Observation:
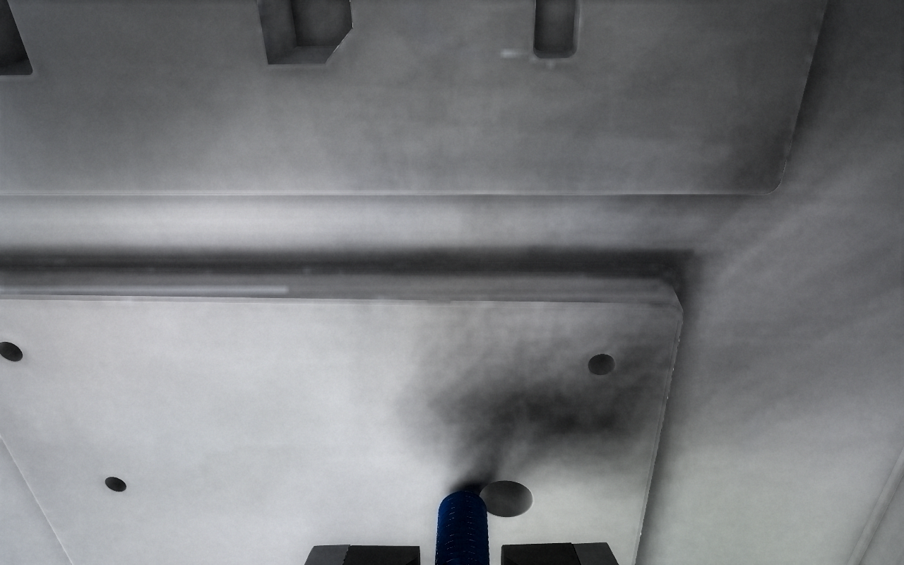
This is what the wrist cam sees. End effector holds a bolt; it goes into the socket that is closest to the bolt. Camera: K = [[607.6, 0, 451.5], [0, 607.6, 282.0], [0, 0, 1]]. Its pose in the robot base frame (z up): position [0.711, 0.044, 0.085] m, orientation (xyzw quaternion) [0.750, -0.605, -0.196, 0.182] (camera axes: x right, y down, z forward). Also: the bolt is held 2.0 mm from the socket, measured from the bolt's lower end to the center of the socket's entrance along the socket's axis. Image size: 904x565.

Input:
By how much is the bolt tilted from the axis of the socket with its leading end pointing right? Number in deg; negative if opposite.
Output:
-2.9
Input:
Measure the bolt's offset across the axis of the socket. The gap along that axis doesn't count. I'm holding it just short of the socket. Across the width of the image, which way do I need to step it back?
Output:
To the right.
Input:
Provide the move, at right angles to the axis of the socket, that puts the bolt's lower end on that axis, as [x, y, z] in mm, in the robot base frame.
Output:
[2.1, -7.0, 0.0]
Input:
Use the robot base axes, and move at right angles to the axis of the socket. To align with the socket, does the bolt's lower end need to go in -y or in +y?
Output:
-y
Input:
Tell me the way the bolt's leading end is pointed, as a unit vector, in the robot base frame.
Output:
[-0.26, 0.00, -0.97]
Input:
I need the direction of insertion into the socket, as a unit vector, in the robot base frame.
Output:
[0.00, 0.00, -1.00]
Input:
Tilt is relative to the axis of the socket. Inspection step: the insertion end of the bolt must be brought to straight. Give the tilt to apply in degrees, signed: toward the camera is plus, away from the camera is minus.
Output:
14.7°
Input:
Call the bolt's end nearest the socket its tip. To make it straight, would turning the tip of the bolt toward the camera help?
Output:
Yes
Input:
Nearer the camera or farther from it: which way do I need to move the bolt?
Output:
Nearer the camera.
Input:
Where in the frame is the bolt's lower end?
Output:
(462, 509)
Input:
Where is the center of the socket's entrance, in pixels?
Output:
(506, 499)
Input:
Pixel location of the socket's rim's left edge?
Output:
(479, 498)
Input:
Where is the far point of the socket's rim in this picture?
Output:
(504, 517)
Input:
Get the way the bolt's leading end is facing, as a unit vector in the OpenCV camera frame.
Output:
[0.02, -0.28, 0.96]
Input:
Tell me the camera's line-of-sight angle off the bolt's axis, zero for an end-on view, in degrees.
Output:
36.5
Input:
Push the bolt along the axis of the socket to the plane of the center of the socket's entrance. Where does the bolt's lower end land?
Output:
(463, 500)
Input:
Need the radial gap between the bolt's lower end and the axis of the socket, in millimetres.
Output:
7.3
